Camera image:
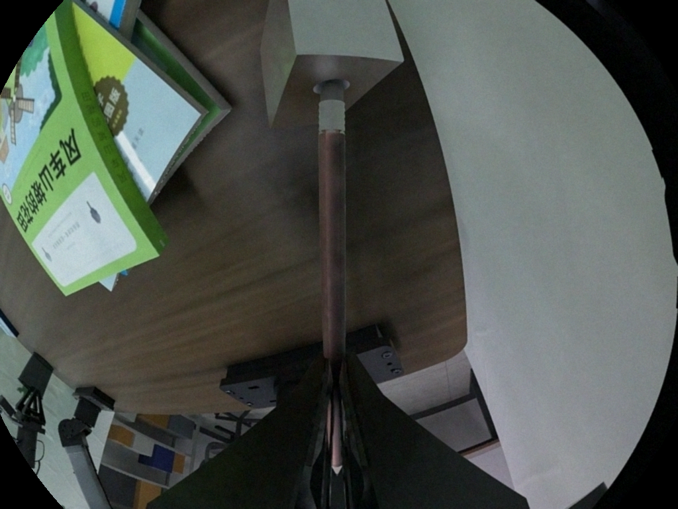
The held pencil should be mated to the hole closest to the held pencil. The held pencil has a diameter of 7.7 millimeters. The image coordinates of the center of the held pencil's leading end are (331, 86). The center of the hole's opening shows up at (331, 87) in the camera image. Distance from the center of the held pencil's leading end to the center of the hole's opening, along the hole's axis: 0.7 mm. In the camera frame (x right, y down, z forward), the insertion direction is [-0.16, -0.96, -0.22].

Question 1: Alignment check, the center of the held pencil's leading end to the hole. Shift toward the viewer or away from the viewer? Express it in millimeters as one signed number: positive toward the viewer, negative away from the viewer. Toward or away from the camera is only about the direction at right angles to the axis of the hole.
-2
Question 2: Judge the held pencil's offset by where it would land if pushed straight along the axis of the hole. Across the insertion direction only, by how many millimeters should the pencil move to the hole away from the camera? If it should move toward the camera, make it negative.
+2 mm
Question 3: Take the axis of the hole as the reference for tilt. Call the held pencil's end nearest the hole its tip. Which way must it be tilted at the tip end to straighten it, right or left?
left
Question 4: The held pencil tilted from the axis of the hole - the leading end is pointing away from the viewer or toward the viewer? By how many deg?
toward, 1.1 deg
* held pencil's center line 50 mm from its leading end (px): (332, 248)
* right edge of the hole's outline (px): (349, 84)
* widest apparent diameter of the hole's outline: 37 px
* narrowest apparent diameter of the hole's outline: 14 px
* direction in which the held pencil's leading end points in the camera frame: [-0.01, -0.97, -0.24]
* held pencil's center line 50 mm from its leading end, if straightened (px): (358, 246)
